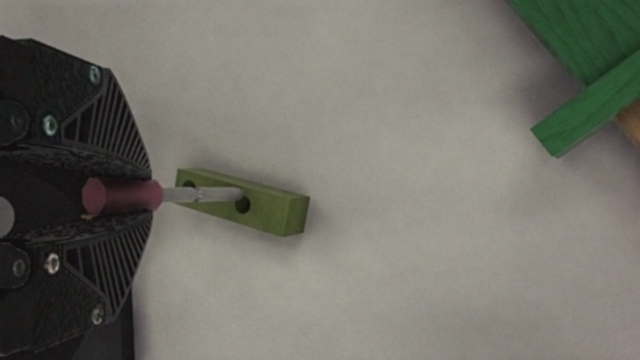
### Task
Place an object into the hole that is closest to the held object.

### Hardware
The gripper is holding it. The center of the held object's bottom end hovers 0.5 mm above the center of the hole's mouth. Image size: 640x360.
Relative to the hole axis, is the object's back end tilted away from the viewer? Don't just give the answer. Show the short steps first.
If it were straight, the object would be seen about 35° from end-on
It's seen about 38° from end-on
Its back end leans 38 - 35 = 3° away from the viewer, so its leading end points toward the viewer
Answer: yes
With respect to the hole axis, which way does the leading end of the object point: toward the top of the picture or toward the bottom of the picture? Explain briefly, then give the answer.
Leading end at x=241, y=194
50 mm back along its center line: x=162, y=195
If it were straight, that would be at x=167, y=199
The difference has a component of 4.7 px toward the top of the picture
At about 2.58 px/mm, that's 4.7 / 2.58 = 1.8 mm
Its back end leans asin(1.8 / 50) = 2° that way, so its leading end points toward the bottom of the picture
Answer: down
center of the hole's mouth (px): x=242, y=204
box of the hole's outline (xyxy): [234, 195, 250, 214]
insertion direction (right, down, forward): [0.45, -0.02, 0.89]
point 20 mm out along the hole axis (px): x=216, y=207
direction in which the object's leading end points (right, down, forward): [0.49, 0.01, 0.87]
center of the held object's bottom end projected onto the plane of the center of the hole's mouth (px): x=242, y=193
